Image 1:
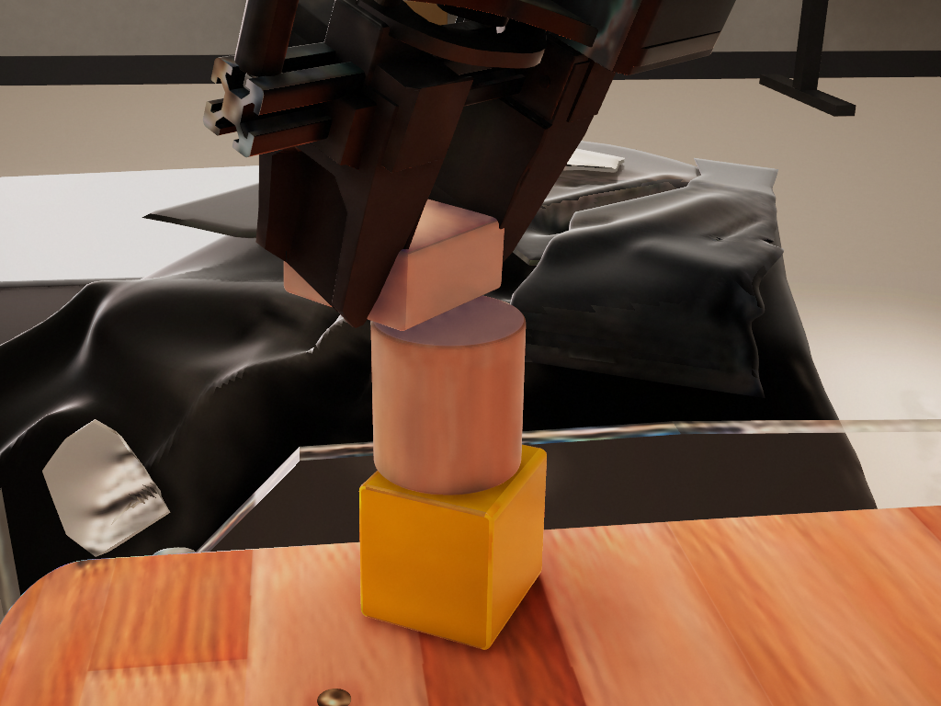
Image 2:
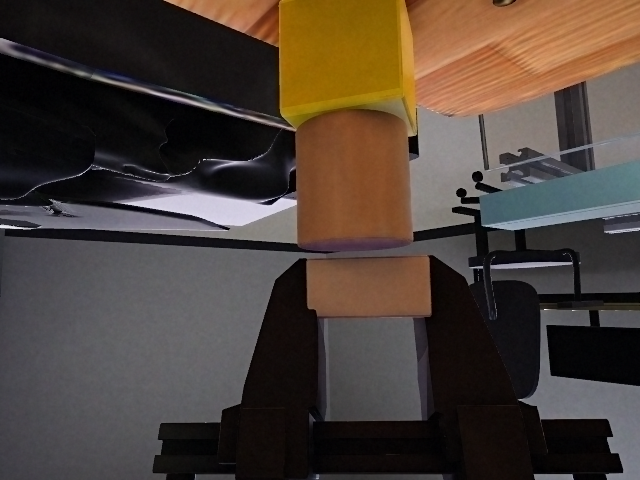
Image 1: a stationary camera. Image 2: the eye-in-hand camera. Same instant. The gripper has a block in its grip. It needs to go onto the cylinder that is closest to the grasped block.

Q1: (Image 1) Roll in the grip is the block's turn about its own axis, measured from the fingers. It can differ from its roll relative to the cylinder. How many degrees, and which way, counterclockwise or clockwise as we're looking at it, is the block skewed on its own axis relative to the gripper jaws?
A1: 1.6 degrees counterclockwise
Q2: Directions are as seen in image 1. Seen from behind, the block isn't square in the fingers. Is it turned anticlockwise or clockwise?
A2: anticlockwise
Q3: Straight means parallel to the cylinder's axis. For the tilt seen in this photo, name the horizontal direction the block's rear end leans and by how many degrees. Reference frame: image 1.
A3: Right, 2.3°
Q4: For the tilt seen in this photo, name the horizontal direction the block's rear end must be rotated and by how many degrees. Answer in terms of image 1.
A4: Left, 2.3°
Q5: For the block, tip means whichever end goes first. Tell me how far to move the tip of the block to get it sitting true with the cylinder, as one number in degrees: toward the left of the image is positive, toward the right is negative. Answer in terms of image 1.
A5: -2.3°
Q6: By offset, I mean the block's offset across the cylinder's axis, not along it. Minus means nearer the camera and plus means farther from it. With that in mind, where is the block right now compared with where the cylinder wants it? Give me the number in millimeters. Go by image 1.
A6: +4.5 mm
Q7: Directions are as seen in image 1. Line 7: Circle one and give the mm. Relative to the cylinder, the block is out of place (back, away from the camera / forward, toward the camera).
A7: Back, away from the camera, 4.5 mm
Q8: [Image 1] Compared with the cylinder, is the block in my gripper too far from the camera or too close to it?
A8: It's too far from the camera.
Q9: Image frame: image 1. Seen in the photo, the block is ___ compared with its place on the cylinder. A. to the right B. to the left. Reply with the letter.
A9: B
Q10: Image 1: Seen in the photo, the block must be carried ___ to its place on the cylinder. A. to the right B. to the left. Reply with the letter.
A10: A
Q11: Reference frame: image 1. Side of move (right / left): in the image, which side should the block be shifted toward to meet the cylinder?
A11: Right
